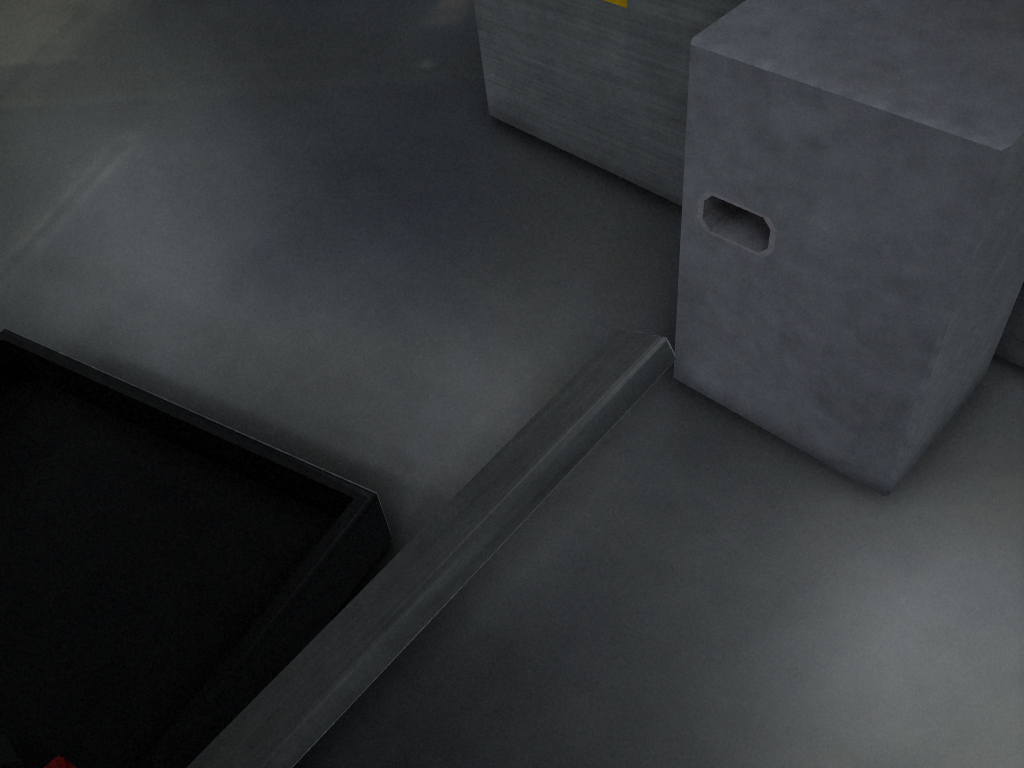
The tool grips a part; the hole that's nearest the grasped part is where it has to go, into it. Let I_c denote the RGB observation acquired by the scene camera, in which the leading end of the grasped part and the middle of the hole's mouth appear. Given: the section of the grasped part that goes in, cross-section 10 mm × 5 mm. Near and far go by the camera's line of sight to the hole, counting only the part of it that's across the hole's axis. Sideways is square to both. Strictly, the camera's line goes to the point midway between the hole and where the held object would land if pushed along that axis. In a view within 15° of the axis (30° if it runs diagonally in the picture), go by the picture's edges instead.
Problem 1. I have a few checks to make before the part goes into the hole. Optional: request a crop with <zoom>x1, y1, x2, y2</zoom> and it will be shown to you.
<zoom>460, 180, 840, 560</zoom>
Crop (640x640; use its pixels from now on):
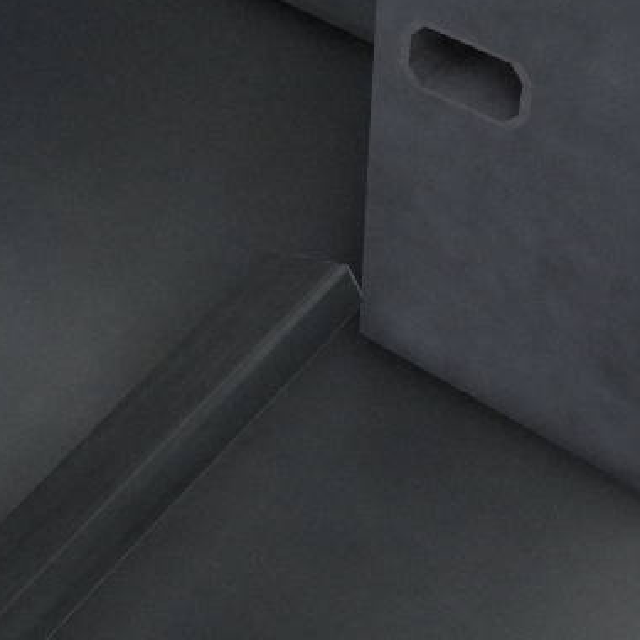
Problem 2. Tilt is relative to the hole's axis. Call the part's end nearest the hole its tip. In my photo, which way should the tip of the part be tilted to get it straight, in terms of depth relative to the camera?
Away from the camera
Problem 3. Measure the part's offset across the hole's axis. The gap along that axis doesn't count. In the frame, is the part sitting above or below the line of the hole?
Below
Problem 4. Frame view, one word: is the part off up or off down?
down
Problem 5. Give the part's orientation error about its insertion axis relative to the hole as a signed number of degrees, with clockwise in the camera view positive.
-25°
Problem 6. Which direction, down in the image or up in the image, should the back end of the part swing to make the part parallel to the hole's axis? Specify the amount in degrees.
Up, 3°
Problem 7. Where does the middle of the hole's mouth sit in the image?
[464, 74]
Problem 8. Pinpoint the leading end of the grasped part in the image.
[321, 270]
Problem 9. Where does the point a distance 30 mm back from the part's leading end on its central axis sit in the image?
[76, 524]
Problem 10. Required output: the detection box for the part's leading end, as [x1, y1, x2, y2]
[274, 243, 370, 299]
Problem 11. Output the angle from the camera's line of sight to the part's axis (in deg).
62°
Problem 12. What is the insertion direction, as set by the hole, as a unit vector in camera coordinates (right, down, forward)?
[0.68, -0.58, 0.44]
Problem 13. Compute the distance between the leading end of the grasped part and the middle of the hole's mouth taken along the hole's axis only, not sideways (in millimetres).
24 mm
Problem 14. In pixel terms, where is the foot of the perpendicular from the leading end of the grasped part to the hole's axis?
[294, 224]
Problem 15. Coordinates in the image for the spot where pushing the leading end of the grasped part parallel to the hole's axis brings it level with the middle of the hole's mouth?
[487, 119]
